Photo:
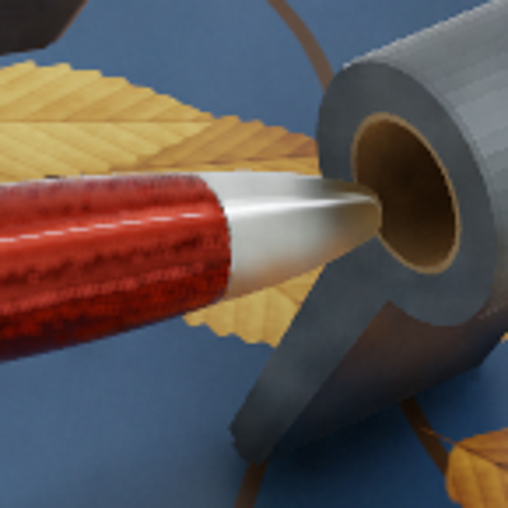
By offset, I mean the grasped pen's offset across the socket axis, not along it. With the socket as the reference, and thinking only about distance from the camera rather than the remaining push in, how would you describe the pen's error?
Further from the camera than the target
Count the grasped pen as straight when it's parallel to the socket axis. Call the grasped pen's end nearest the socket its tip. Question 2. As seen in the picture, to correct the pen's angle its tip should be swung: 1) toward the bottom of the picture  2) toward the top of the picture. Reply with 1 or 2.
2
